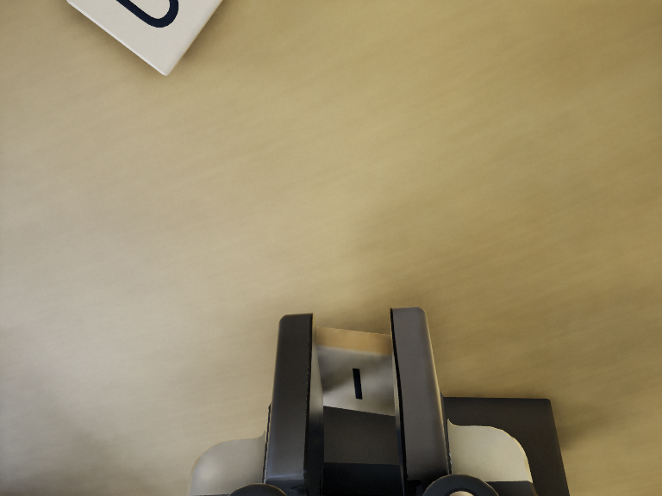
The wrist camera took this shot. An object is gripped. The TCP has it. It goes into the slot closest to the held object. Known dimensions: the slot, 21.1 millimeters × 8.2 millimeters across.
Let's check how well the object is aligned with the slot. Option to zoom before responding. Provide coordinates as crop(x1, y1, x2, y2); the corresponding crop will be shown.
crop(230, 236, 490, 496)
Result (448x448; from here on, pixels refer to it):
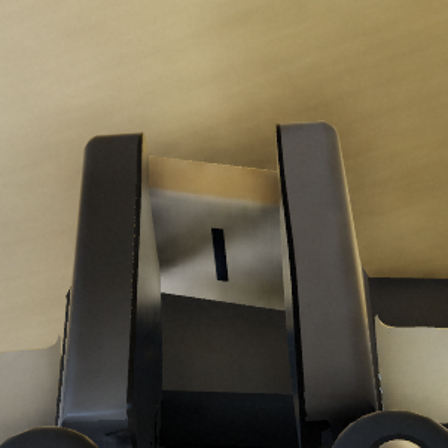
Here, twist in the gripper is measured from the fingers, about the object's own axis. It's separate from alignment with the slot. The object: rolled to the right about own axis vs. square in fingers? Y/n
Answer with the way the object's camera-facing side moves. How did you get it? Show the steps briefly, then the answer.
Across its leading end, its midline runs from (156, 274) to (306, 295)
Square in the fingers, that would run from (154, 289) to (307, 280)
So it's rolled about 14° to the left
Answer: No
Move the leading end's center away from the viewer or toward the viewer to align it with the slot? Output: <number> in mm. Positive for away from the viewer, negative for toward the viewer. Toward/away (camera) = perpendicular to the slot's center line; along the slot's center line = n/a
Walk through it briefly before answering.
Leading end at (230, 284), slot at (216, 420)
Gap along the axis ≈ 12.5 mm
Pushed straight in, it lands at (236, 349)
Its miss has a component of 68.1 px away from the viewer
Scale that way ≈ 6.63 px/mm
Offset = 68.1 / 6.63 = 10.3 mm
Answer: -10.3
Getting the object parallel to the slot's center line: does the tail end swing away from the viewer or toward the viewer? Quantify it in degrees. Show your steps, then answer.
If it were straight, the object would be seen about 41° from end-on
It's seen about 37° from end-on
Its tail end leans 41 - 37 = 4° toward the viewer, so its leading end points away from the viewer
Answer: 4° away
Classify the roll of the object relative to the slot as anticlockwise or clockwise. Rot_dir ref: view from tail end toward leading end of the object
Clockwise
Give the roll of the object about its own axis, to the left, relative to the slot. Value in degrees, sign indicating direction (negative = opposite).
8
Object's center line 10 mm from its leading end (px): (225, 232)
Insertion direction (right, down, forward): [0.10, 0.81, 0.58]
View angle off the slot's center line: 35°
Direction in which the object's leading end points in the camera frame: [0.09, 0.77, 0.63]
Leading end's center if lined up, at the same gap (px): (208, 355)
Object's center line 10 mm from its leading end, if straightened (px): (224, 228)
